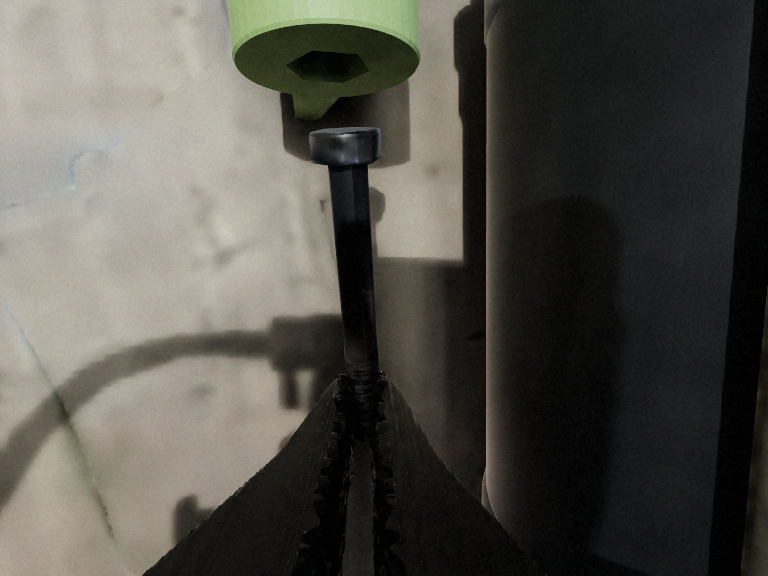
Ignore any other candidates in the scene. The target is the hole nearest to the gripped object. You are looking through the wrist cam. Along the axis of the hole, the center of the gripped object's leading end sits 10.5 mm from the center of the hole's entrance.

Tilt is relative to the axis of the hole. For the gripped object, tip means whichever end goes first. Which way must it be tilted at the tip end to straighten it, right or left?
right
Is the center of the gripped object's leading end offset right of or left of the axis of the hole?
right
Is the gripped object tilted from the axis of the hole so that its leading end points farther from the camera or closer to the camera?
closer
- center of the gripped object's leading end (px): (345, 129)
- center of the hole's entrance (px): (328, 68)
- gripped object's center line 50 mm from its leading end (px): (361, 360)
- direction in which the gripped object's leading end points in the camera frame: [-0.04, -0.90, -0.43]
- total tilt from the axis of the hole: 18 degrees
